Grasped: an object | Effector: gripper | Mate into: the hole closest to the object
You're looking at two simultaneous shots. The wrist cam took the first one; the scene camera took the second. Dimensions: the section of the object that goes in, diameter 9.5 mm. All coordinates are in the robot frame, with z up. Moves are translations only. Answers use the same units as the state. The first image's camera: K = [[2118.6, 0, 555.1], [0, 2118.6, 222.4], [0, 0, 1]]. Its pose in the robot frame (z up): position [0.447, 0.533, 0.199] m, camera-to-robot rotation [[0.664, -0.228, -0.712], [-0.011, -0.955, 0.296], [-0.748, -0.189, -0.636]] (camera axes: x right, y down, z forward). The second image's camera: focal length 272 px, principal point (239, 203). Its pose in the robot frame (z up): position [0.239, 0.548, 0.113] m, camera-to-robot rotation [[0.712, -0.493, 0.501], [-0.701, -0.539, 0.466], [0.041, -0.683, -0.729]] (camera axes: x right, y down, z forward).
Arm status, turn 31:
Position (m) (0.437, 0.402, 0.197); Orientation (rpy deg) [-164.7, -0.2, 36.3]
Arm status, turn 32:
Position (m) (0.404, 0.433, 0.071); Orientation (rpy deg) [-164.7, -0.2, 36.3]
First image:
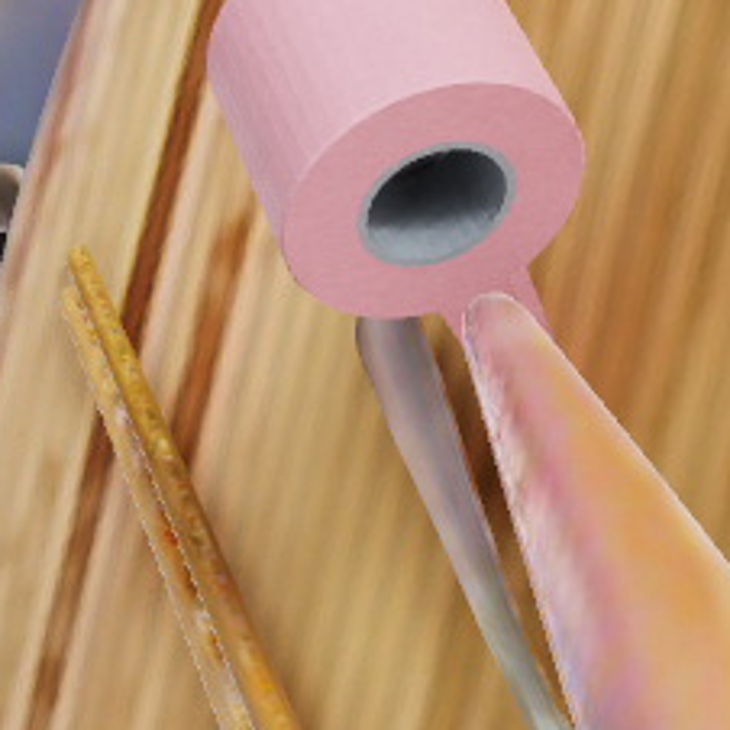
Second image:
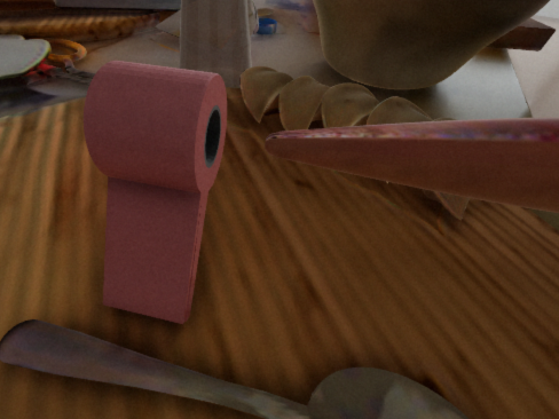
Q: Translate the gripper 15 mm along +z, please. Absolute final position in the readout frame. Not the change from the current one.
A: (0.404, 0.433, 0.086)
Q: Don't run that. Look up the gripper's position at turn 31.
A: (0.437, 0.402, 0.197)
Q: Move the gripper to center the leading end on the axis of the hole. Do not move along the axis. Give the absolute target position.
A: (0.404, 0.433, 0.070)
